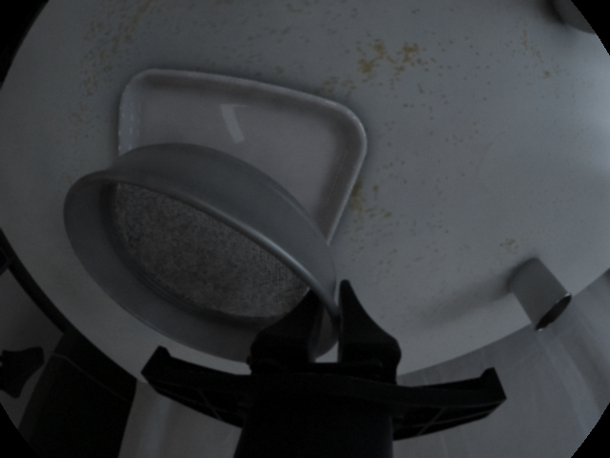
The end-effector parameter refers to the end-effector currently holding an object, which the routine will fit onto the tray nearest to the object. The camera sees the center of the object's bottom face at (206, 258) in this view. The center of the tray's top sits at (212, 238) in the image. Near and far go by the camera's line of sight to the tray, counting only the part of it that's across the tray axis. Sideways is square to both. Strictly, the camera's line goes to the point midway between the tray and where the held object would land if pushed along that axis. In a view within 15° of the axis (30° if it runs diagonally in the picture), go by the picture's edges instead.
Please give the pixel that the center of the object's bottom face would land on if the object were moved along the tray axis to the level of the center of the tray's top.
(216, 239)

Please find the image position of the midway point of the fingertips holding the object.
(331, 293)

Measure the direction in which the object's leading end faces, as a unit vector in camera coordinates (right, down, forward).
[0.14, -0.67, 0.73]

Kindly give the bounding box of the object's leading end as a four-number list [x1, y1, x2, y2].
[111, 142, 331, 318]

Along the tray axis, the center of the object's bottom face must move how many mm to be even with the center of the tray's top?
25.1 mm

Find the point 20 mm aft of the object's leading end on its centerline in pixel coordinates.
(196, 278)

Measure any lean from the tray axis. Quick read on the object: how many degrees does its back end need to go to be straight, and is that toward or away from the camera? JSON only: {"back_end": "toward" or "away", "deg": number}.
{"back_end": "toward", "deg": 12}

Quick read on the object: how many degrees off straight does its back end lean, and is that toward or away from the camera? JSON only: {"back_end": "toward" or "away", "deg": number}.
{"back_end": "away", "deg": 12}
